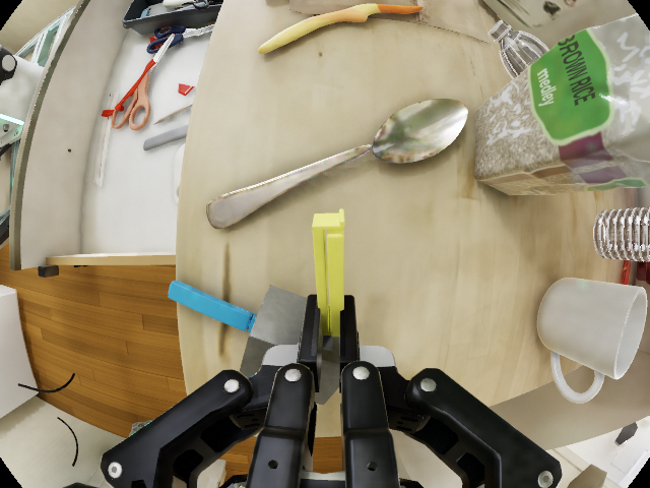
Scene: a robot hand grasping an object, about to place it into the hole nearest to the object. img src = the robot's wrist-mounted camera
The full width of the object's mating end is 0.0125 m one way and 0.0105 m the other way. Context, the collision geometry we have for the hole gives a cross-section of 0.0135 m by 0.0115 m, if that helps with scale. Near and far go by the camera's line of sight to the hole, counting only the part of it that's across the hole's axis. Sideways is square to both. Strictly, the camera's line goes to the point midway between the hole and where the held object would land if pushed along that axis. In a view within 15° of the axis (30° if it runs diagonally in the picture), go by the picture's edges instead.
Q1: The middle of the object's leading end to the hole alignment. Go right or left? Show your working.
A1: Leading end at (332,329), hole at (321,337)
Gap along the axis ≈ 9.2 mm
Pushed straight in, it lands at (324,341)
Its miss has a component of 4.3 px right
Scale that way ≈ 2.08 px/mm
Offset = 4.3 / 2.08 = 2.1 mm
So: Left
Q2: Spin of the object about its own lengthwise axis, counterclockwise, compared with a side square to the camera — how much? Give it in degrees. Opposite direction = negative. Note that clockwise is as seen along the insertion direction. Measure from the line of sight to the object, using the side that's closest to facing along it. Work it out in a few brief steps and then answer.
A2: Across its leading end, its midline runs from (320,329) to (343,329)
Square to the camera, that would run from (320,329) to (343,328)
So it's rolled about 2° clockwise
So: -2
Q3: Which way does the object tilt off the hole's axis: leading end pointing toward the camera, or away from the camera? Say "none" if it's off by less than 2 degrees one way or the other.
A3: Away
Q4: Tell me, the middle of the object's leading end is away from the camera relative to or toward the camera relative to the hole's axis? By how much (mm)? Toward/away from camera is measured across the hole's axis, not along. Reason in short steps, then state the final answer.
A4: Leading end at (332,329), hole at (321,337)
Gap along the axis ≈ 9.2 mm
Pushed straight in, it lands at (324,341)
Its miss has a component of 1.5 px toward the camera
Scale that way ≈ 1.48 px/mm
Offset = 1.5 / 1.48 = 1.0 mm
So: Toward, 1.0 mm
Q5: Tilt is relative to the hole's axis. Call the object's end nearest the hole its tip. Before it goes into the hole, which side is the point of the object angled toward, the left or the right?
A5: It's angled toward the right.
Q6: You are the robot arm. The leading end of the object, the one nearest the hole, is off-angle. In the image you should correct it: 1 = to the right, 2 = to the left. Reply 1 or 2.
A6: 2
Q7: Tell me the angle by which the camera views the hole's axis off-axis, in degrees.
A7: 44 degrees
